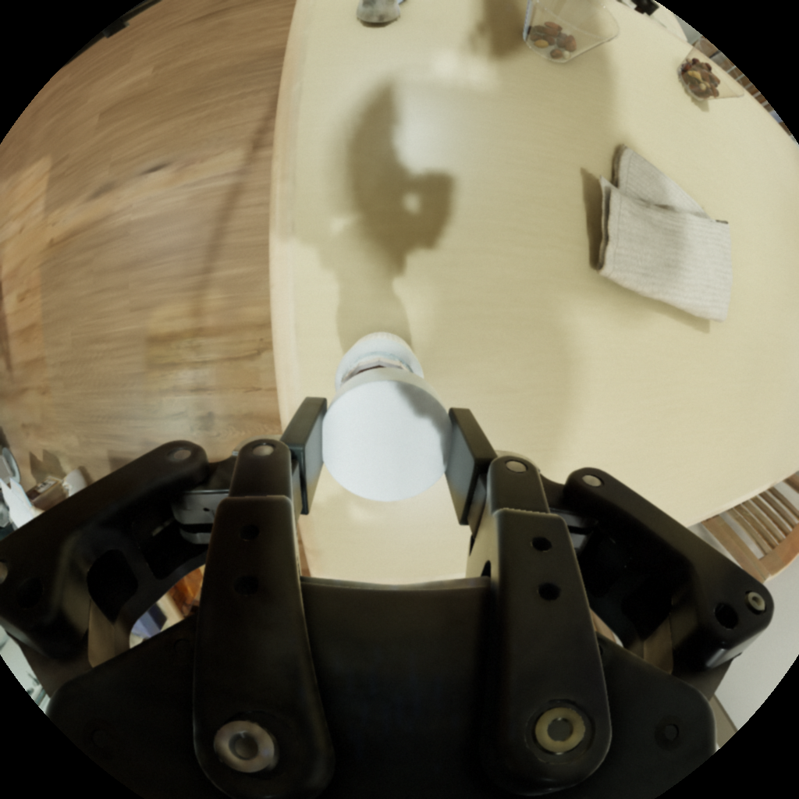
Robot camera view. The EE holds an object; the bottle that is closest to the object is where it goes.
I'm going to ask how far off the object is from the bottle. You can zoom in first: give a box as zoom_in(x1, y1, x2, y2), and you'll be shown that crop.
zoom_in(240, 280, 460, 500)
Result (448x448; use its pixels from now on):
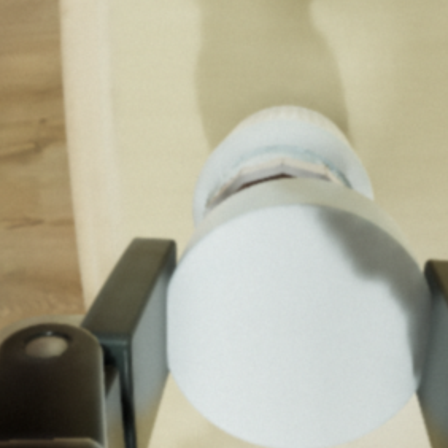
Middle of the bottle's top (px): (283, 248)
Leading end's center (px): (298, 297)
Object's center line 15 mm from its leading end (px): (298, 334)
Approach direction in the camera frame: [-0.04, -0.27, 0.96]
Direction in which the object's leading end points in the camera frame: [-0.03, -0.32, 0.95]
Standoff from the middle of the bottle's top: 31 mm
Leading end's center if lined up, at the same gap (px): (280, 296)
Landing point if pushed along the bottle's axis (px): (297, 249)
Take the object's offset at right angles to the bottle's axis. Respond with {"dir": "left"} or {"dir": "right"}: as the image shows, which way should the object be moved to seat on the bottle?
{"dir": "left"}
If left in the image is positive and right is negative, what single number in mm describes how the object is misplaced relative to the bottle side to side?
-3 mm
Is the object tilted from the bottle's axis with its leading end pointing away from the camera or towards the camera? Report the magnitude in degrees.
Towards, 2.7°
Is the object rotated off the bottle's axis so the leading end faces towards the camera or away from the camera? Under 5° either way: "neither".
neither
